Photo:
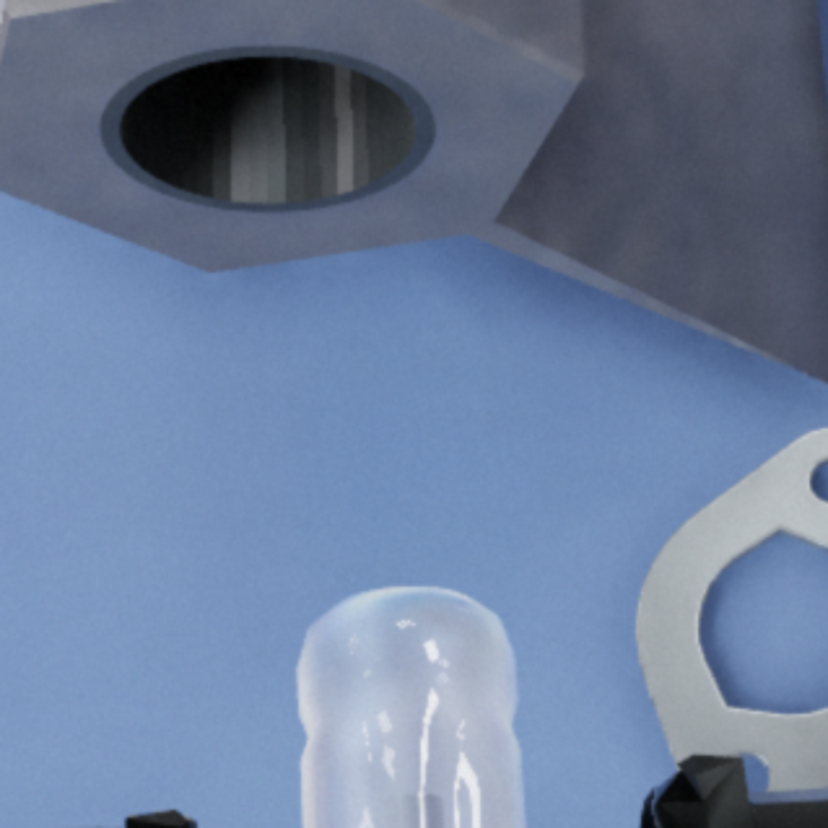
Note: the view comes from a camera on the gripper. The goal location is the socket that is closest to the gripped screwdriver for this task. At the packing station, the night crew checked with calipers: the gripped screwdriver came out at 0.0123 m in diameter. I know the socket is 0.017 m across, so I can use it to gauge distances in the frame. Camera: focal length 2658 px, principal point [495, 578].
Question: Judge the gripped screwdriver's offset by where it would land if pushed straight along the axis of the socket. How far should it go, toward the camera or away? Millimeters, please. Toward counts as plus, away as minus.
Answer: +6.9 mm

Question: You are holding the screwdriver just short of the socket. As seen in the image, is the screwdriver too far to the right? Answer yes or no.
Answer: Yes
